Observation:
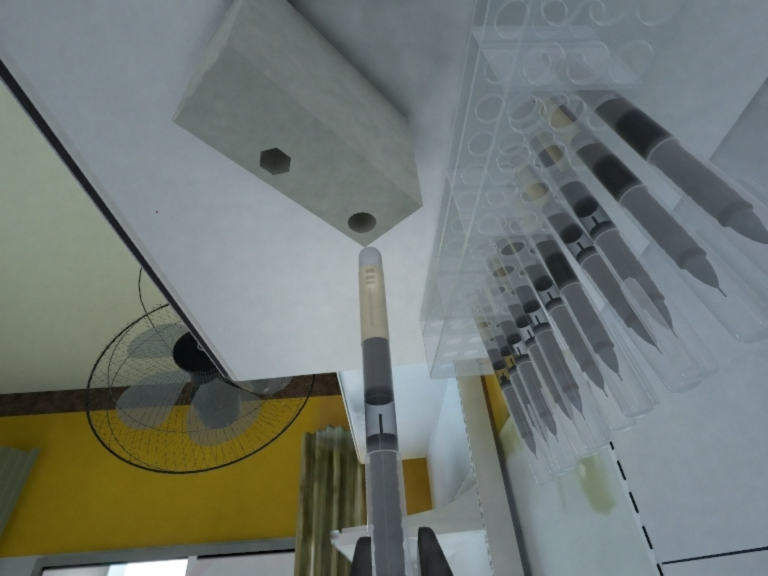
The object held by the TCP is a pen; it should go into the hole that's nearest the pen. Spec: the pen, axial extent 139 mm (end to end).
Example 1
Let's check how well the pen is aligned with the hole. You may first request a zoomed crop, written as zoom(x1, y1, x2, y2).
zoom(270, 170, 440, 340)
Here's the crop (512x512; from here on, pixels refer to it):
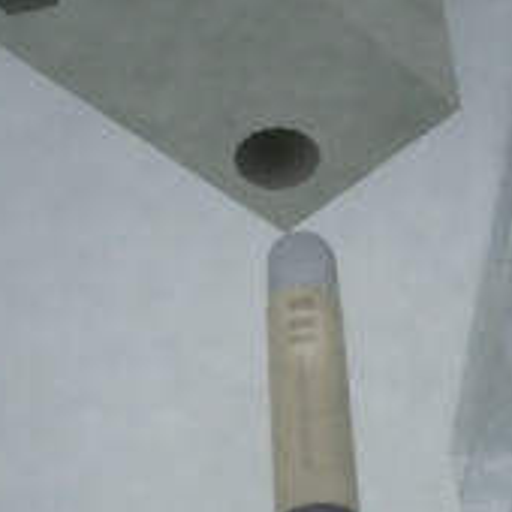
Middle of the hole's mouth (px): (277, 159)
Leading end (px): (299, 248)
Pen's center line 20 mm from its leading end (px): (307, 363)
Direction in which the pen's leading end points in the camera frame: [-0.07, -0.79, 0.60]
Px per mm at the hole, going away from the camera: 5.4
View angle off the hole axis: 44°
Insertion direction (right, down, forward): [-0.06, -0.79, 0.61]
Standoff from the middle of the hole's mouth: 9.0 mm
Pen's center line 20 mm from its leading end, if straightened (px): (306, 363)
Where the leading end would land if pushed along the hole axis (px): (297, 201)
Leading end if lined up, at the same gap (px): (279, 207)

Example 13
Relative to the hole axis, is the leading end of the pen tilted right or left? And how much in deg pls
1° left

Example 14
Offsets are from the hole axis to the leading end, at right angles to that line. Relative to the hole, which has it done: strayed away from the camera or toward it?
away

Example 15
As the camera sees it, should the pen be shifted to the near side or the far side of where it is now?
the near side

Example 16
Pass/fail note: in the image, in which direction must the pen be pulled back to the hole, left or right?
Left

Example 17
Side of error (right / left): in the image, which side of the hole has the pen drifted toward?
Right
